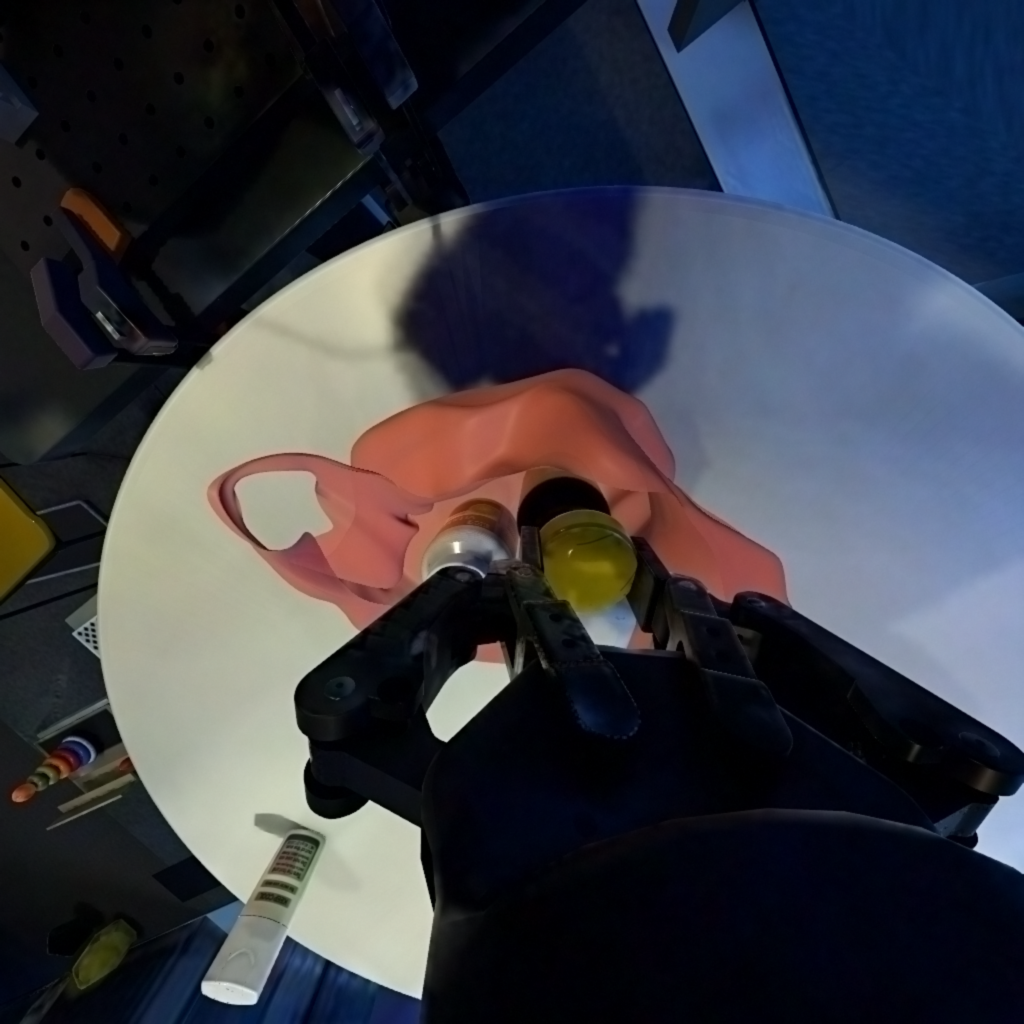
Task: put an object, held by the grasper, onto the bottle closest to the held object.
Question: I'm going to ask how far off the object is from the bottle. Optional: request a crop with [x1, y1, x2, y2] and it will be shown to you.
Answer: [450, 440, 630, 620]
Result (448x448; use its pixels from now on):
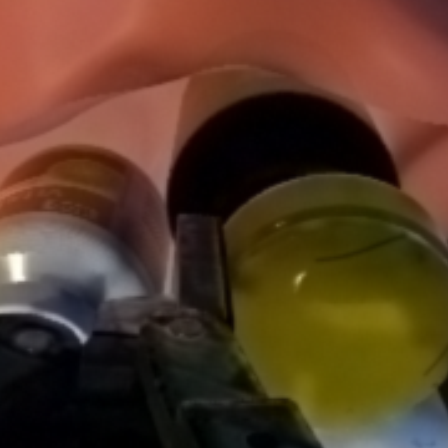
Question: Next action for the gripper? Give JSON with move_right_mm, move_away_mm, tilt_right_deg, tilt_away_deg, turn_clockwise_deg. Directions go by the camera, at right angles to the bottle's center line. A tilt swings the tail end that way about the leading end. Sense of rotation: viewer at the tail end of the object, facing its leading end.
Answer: {"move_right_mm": -5.4, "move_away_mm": 3.9, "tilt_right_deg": 0, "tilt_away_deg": -11, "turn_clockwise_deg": 0}
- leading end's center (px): x=326, y=280
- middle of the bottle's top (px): x=289, y=254
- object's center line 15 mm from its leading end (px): x=338, y=336
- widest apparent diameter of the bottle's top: 170 px
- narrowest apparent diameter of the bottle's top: 155 px
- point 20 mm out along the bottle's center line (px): x=297, y=299
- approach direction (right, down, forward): [0.07, -0.32, 0.95]
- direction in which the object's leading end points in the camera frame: [0.03, -0.48, 0.88]
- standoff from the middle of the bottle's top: 22.8 mm
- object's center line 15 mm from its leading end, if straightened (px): x=335, y=321
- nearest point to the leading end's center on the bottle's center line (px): x=298, y=307
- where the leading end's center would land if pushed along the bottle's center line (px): x=314, y=229
